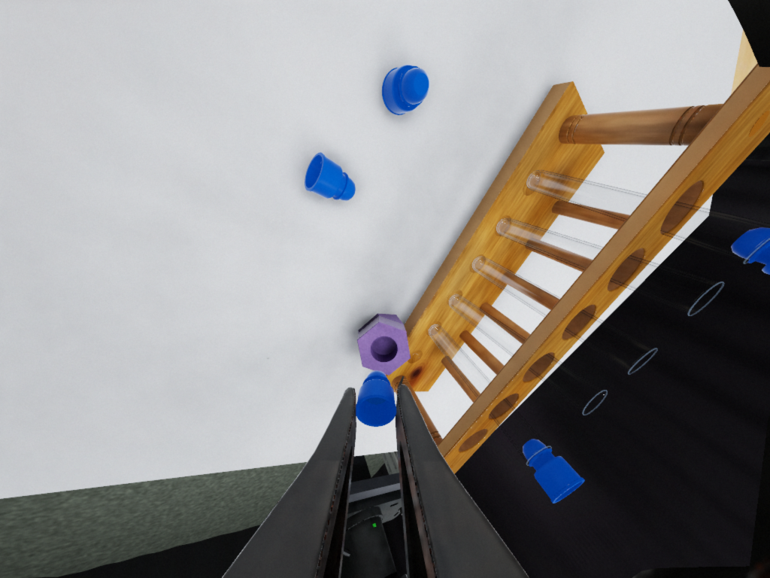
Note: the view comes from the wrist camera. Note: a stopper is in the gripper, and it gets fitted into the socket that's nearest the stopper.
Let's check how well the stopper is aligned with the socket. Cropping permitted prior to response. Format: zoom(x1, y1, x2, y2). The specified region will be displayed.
zoom(300, 310, 440, 450)
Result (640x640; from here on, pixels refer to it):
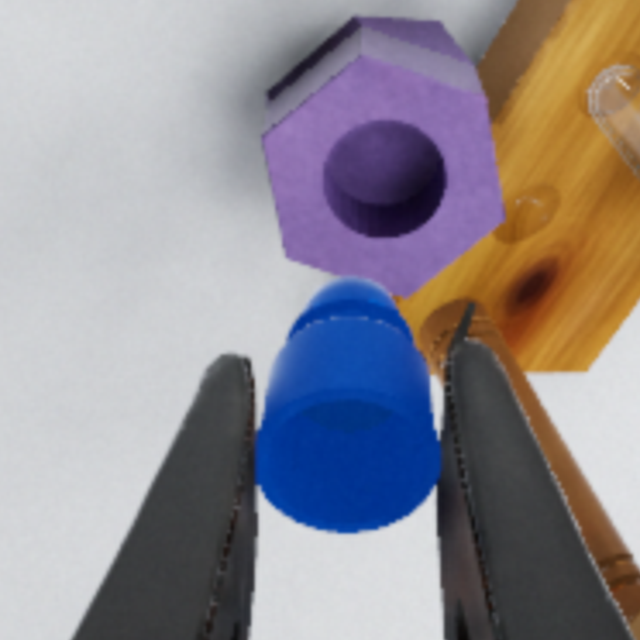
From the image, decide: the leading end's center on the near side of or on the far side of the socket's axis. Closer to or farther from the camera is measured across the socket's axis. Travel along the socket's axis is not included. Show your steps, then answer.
Leading end at [351, 305], socket at [384, 179]
Gap along the axis ≈ 41.3 mm
Pushed straight in, it lands at [353, 160]
Its miss has a component of 20.2 px to the near side
Scale that way ≈ 6.7 px/mm
Offset = 20.2 / 6.7 = 3.0 mm
=> near side
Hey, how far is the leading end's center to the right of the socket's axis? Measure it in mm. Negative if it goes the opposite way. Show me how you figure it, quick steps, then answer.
Leading end at [351, 305], socket at [384, 179]
Gap along the axis ≈ 41.3 mm
Pushed straight in, it lands at [353, 160]
Its miss has a component of 30.5 px left
Scale that way ≈ 6.98 px/mm
Offset = 30.5 / 6.98 = 4.4 mm
=> -4.4
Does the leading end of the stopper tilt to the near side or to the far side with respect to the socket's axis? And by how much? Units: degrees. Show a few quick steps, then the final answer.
If it were straight, the stopper would be seen about 28° from end-on
It's seen about 40° from end-on
Its tail end leans 40 - 28 = 12° to the far side, so its leading end points to the near side
=> 12° to the near side
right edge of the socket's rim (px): [446, 177]
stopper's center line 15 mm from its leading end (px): [348, 418]
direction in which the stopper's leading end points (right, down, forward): [-0.02, -0.33, 0.94]
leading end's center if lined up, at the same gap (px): [393, 331]
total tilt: 12°
